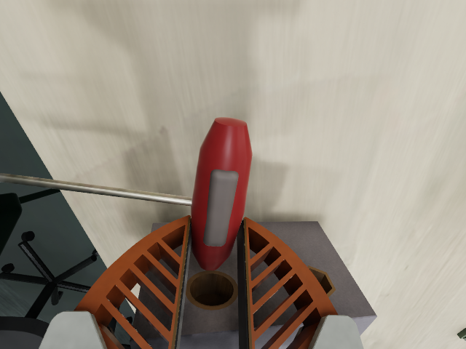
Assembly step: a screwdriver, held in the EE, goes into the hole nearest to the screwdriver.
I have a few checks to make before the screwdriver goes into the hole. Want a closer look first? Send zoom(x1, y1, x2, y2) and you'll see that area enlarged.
zoom(130, 130, 340, 340)
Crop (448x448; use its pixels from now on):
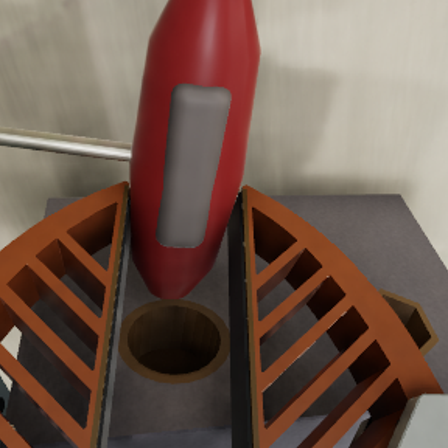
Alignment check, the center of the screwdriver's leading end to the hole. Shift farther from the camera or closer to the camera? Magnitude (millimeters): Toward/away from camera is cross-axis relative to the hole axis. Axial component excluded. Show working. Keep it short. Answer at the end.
Leading end at (169, 286), hole at (174, 338)
Gap along the axis ≈ 11.9 mm
Pushed straight in, it lands at (165, 314)
Its miss has a component of 23.0 px farther from the camera
Scale that way ≈ 3.46 px/mm
Offset = 23.0 / 3.46 = 6.6 mm
Answer: Closer, 6.6 mm
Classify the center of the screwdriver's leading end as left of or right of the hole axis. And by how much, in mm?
Left, 3.2 mm
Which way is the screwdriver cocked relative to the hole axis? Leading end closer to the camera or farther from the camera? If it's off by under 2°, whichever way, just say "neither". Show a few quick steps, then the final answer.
Leading end at (169, 286)
50 mm back along its center line: (191, 137)
If it were straight, that would be at (187, 136)
The difference has a component of 0.8 px closer to the camera
At about 2.91 px/mm, that's 0.8 / 2.91 = 0.3 mm
Its back end leans asin(0.3 / 50) = 0° that way
Answer: neither
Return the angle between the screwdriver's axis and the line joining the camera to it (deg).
36°
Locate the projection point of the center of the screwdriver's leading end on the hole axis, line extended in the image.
(178, 311)
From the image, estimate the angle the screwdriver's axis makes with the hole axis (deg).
1°
